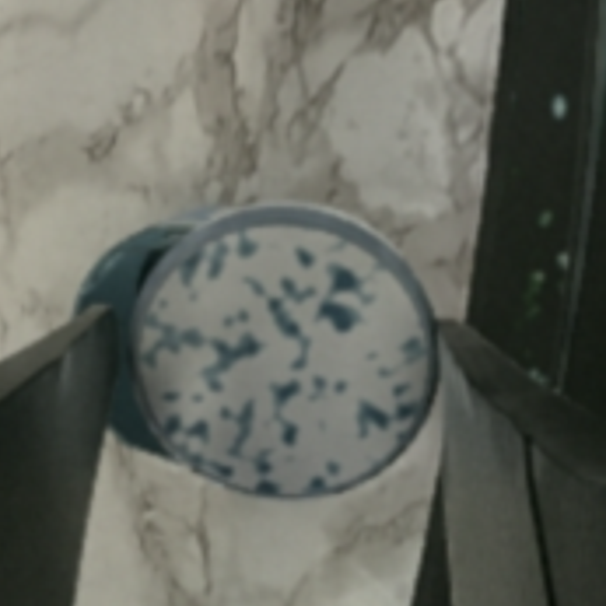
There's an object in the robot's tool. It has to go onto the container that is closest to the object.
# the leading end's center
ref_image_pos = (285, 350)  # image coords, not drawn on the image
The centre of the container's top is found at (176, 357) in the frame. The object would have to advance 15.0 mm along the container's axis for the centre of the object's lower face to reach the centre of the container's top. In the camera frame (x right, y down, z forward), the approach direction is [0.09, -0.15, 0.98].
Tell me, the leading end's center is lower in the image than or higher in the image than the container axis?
higher
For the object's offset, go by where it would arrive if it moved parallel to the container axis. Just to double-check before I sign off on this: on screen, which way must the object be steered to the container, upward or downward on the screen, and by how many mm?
Downward, 7 mm
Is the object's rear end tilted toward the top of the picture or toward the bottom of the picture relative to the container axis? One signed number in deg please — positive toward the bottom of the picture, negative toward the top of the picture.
2
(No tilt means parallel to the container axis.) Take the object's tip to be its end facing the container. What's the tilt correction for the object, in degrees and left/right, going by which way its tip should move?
3° right
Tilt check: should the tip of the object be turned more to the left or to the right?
right
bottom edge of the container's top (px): (182, 464)
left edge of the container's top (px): (66, 351)
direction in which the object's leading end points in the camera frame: [0.03, -0.19, 0.98]
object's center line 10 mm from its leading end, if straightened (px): (279, 365)
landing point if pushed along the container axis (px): (292, 332)
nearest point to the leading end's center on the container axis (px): (158, 377)
